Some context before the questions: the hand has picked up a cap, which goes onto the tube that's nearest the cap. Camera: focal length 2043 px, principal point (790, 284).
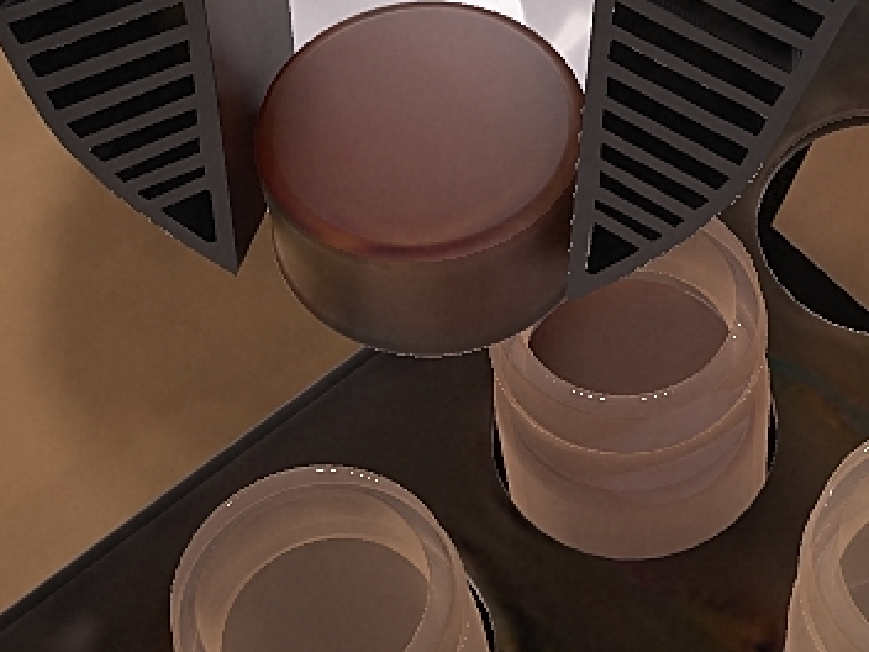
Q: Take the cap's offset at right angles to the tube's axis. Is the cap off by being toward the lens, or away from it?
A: Away from the lens, 7.4 mm.

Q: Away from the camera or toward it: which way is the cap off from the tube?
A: away

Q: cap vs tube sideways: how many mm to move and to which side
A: 16.8 mm, right

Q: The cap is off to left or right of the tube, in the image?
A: Left
